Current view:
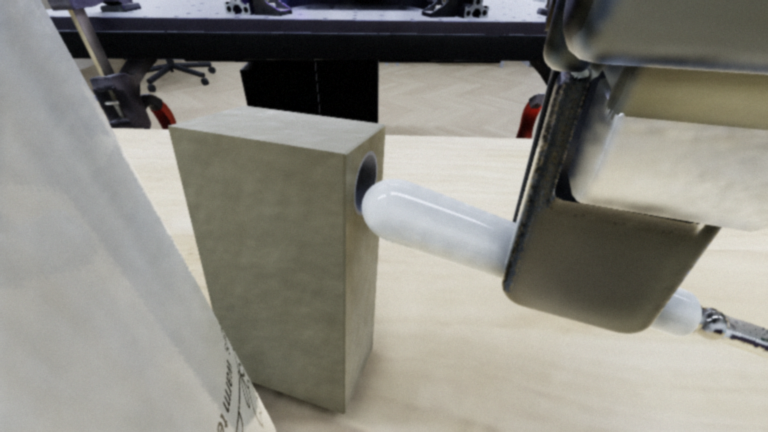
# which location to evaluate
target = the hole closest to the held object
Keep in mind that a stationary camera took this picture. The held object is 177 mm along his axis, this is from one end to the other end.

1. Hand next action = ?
Tilt the held object's tail end 9° up in the image, pivoting on its leading end. Shift the held object 3.4 mm up in the image and 8.6 mm away from the camera. Then guide it straight in.
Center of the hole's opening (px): (366, 183)
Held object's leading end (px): (364, 198)
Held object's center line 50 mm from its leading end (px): (619, 289)
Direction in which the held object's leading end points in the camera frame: [-0.92, -0.33, 0.22]
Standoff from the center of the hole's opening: 2.8 mm
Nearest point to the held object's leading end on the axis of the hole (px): (378, 185)
